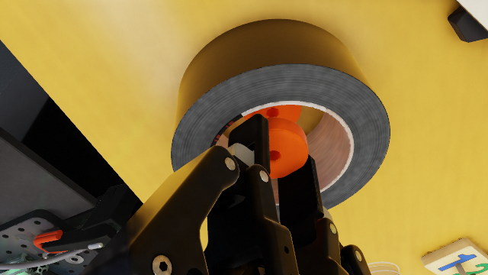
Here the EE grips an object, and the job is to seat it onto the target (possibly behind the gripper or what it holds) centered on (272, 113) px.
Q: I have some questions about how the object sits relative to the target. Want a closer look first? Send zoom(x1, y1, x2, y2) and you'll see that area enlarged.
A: zoom(190, 30, 340, 180)
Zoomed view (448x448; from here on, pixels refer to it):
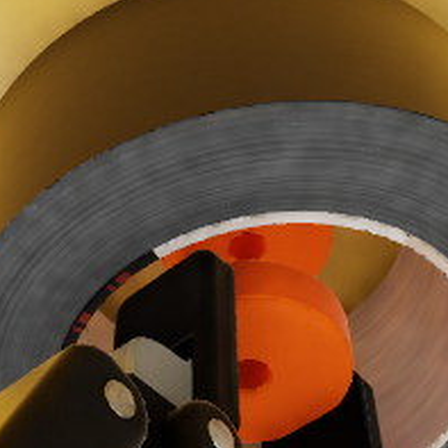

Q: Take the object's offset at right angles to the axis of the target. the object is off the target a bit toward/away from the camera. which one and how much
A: toward, 8 mm

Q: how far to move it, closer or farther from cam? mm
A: farther, 8 mm

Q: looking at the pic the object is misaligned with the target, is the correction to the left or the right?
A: to the right

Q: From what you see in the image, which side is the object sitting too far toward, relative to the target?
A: The left

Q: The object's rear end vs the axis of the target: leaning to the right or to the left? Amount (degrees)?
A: Left, 5°

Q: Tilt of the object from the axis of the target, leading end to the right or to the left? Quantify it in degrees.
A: Right, 5°
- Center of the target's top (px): (247, 247)
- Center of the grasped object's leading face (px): (246, 336)
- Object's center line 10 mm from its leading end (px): (248, 376)
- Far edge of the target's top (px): (259, 311)
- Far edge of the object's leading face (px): (260, 404)
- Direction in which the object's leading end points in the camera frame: [0.02, -0.67, 0.74]
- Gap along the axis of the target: 34 mm
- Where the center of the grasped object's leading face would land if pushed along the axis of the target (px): (224, 223)
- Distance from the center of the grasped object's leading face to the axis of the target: 8 mm
